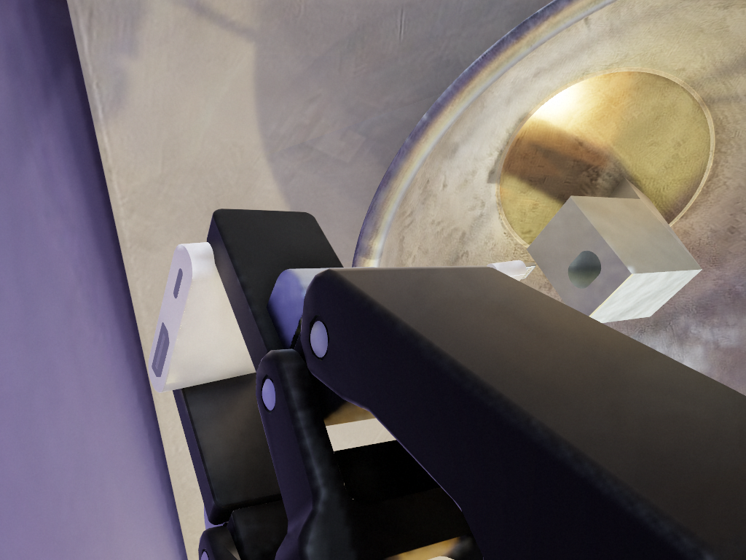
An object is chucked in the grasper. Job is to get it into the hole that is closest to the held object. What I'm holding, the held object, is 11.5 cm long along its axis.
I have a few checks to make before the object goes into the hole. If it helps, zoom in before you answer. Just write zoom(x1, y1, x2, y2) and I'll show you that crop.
zoom(470, 220, 630, 380)
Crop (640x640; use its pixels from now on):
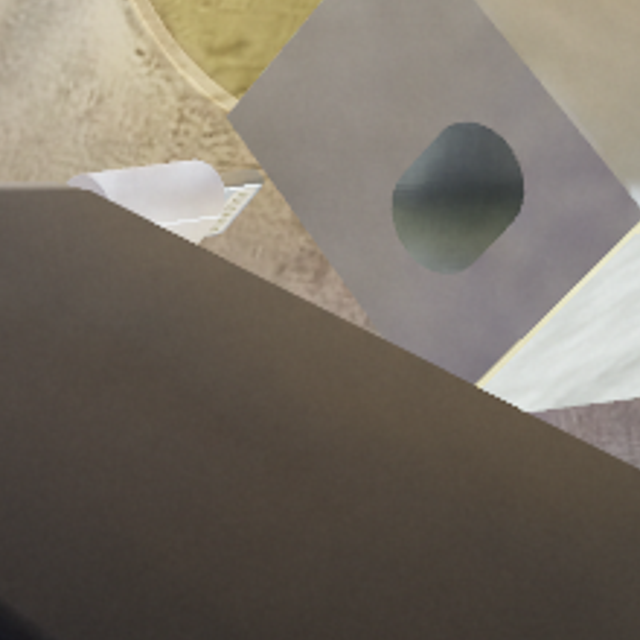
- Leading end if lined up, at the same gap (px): (277, 208)
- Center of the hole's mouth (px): (456, 198)
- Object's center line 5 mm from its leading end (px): (200, 207)
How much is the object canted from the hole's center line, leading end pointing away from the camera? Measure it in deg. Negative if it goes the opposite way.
3
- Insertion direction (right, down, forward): [0.81, -0.04, 0.59]
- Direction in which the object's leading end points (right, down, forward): [0.77, -0.10, 0.63]
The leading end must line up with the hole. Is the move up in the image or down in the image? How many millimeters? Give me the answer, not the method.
1 mm down
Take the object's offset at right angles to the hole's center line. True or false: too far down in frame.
False
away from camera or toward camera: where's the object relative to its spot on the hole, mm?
away from camera, 4 mm
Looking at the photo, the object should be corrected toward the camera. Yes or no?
Yes
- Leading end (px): (241, 201)
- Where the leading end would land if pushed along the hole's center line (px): (419, 192)
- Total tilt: 5°
